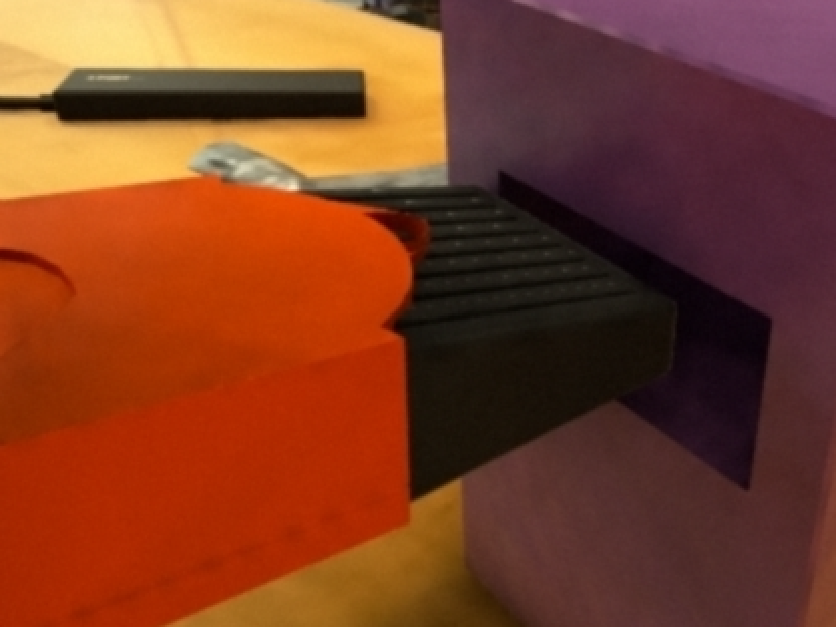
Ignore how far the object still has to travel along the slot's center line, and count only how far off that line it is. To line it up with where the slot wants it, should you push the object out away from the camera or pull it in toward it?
Pull in
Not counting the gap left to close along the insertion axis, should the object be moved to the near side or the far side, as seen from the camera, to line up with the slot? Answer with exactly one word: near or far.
near
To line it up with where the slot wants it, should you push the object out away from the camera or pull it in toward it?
Pull in
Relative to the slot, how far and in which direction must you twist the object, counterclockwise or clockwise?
Twist it 2° clockwise.
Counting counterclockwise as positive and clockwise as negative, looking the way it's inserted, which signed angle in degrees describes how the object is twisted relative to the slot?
2°
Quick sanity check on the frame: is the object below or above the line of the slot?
Above
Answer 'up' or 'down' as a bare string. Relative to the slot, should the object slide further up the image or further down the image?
down
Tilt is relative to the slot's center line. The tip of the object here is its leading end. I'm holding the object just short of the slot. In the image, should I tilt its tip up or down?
Up
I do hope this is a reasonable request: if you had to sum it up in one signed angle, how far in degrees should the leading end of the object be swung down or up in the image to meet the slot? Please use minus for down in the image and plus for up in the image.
+5°
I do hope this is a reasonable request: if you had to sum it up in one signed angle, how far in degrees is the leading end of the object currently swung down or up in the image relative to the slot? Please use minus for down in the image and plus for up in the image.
-5°
